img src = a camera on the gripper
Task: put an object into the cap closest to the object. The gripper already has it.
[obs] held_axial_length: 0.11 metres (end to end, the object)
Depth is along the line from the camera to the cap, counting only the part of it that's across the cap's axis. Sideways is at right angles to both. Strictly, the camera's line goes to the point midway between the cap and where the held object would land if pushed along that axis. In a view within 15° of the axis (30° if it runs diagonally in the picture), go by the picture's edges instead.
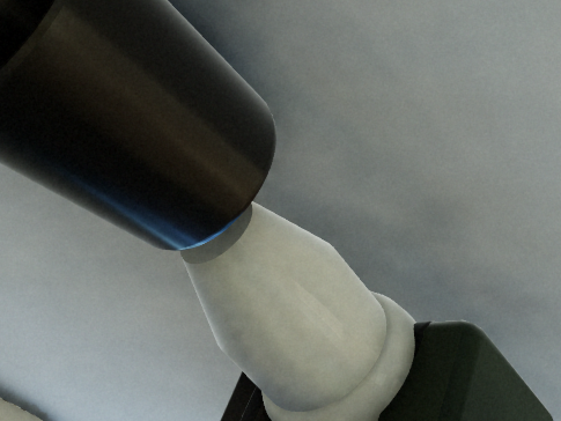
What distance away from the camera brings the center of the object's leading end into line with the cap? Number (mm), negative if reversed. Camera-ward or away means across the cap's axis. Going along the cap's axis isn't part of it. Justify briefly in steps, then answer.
Leading end at (215, 229), cap at (207, 171)
Gap along the axis ≈ 6.1 mm
Pushed straight in, it lands at (170, 196)
Its miss has a component of 14.8 px away from the camera
Scale that way ≈ 6.56 px/mm
Offset = 14.8 / 6.56 = 2.3 mm
Answer: -2.3

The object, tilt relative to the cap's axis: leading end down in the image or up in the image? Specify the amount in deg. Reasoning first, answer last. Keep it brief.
Leading end at (215, 229)
20 mm back along its center line: (330, 356)
If it were straight, that would be at (342, 319)
The difference has a component of 36.4 px down in the image
At about 9.93 px/mm, that's 36.4 / 9.93 = 3.7 mm
Its rear end leans asin(3.7 / 20) = 11° that way, so its leading end points up in the image
Answer: 11° up

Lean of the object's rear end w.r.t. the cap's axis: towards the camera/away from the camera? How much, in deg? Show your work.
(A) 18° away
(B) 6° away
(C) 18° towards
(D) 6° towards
Leading end at (215, 229)
20 mm back along its center line: (330, 356)
If it were straight, that would be at (342, 319)
The difference has a component of 15.2 px towards the camera
At about 7.2 px/mm, that's 15.2 / 7.2 = 2.1 mm
Its rear end leans asin(2.1 / 20) = 6° that way, so its leading end points away from the camera
Answer: D

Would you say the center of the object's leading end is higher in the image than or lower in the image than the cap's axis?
Lower
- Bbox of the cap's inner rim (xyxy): [144, 99, 273, 248]
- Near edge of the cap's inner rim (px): (250, 201)
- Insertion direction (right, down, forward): [-0.61, -0.52, -0.60]
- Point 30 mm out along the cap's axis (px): (396, 316)
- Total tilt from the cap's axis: 12°
